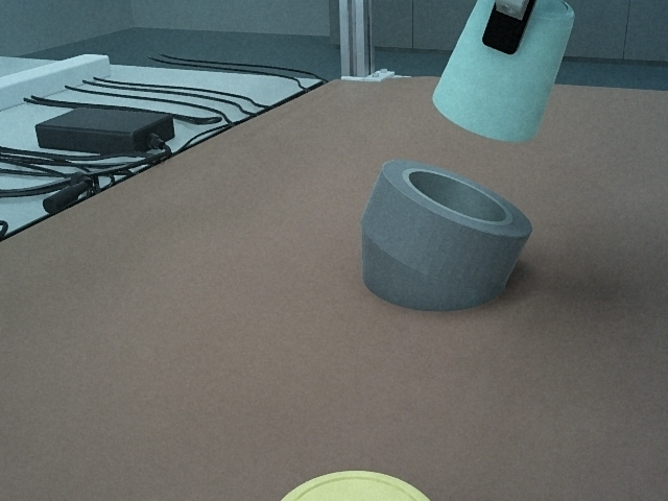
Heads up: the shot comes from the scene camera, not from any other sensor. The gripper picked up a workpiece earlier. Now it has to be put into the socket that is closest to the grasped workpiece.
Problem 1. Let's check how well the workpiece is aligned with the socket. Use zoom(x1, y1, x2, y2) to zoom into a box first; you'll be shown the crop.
zoom(320, 10, 580, 270)
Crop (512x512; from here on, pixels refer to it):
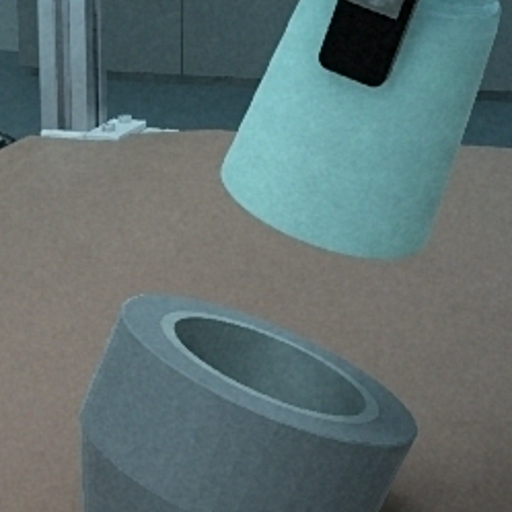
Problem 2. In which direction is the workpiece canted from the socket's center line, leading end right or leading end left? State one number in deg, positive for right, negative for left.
+2.4
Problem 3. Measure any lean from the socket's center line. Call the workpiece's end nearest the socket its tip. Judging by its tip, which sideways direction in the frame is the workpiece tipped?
Right
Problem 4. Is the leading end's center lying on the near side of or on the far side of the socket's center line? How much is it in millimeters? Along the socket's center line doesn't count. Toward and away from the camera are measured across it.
Can't tell exactly from this view: somewhere between 10.0 mm to the near side and 1.0 mm to the far side. I'd look again from closer, or from another side.
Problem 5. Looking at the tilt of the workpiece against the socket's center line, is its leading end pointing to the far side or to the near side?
far side
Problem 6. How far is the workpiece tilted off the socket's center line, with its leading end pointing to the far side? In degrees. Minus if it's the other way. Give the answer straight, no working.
+12.7
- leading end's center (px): (324, 202)
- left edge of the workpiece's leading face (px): (223, 163)
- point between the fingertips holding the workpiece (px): (375, 69)
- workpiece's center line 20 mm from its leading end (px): (345, 149)
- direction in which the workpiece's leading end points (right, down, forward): [-0.24, 0.78, 0.57]
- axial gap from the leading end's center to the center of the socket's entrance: 61.6 mm
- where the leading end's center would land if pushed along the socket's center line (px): (251, 362)
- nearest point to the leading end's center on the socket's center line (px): (342, 206)
